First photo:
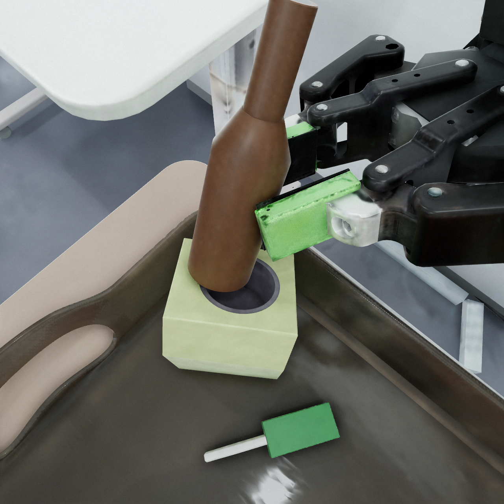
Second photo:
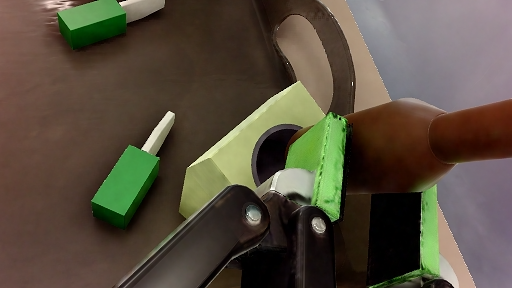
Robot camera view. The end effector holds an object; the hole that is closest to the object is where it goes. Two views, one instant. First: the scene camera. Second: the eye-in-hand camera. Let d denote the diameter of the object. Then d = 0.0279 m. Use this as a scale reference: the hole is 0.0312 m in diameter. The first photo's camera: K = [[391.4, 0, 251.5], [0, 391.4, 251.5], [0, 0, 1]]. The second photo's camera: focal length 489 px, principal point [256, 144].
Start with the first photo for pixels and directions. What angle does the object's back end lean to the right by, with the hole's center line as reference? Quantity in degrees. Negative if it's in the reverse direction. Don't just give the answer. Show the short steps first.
Leading end at [219, 268]
50 mm back along its center line: [246, 170]
If it were straight, that would be at [233, 170]
The difference has a component of 13.2 px to the right
At about 2.82 px/mm, that's 13.2 / 2.82 = 4.7 mm
Its back end leans asin(4.7 / 50) = 5° that way, so its leading end points to the left
Final answer: 5

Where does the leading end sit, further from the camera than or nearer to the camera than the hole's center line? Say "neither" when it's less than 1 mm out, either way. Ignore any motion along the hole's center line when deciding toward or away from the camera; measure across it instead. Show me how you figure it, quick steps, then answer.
The first photo: leading end at [219, 268], hole at [239, 281]
The second photo: leading end at [315, 160], hole at [291, 167]
Let g be the gap along the axis, d the offset away from the first photo's camera, and s the offset to the right in the first photo
s ≈ -9.8 mm
In the first photo it looks 3.7 mm out along the axis: 0.69 g + 0.73 d + 0.03 s = 3.7
In the second photo it looks 0.1 mm across the axis (down is positive): 0.93 d + 0.37 s = 0.1
Solving: g = 1.5 mm, d = 4.0 mm
Final answer: Further

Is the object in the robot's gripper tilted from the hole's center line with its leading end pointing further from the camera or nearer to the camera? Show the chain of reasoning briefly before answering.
Leading end at [219, 268]
50 mm back along its center line: [246, 170]
If it were straight, that would be at [233, 170]
The difference has a component of 2.5 px further from the camera
At about 1.47 px/mm, that's 2.5 / 1.47 = 1.7 mm
Its back end leans asin(1.7 / 50) = 2° that way, so its leading end points nearer to the camera
Final answer: Nearer
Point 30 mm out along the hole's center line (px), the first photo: [250, 228]
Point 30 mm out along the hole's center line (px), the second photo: [335, 154]
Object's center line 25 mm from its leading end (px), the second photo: [350, 154]
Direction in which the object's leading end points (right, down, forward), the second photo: [-0.38, 0.11, 0.92]
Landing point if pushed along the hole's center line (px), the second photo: [313, 161]
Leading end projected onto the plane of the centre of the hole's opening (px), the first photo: [218, 271]
